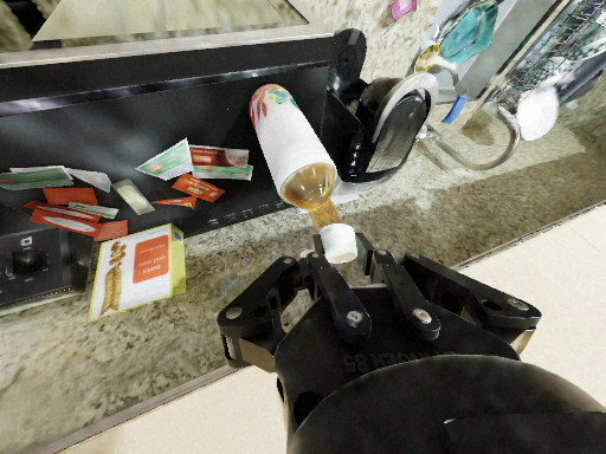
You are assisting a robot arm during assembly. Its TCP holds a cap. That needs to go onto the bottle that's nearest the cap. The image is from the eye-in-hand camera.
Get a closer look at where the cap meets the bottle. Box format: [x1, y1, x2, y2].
[280, 170, 400, 290]
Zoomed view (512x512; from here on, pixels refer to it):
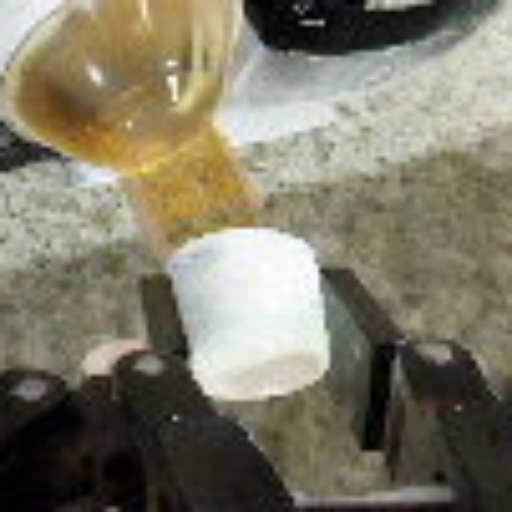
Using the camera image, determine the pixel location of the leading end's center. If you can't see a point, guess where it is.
(238, 266)
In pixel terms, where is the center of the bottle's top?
(209, 234)
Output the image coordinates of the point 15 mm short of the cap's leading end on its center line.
(243, 329)
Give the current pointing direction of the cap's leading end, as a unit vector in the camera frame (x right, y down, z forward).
[0.02, -0.85, 0.52]
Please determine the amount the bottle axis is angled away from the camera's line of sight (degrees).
67
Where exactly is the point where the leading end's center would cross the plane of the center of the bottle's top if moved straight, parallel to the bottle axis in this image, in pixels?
(221, 233)
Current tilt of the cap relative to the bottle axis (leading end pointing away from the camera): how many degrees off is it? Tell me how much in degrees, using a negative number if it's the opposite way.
11
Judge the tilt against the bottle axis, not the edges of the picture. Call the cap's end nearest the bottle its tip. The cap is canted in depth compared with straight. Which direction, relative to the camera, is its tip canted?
Away from the camera
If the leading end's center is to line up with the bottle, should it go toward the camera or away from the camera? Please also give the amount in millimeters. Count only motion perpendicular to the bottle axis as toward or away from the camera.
Unclear from this view: probably between 10 mm toward and 2 mm away. A closer look or another angle would help.
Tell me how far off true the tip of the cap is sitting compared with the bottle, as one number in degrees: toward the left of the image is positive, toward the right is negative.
-19°
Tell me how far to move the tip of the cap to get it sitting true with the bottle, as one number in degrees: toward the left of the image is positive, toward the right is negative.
19°
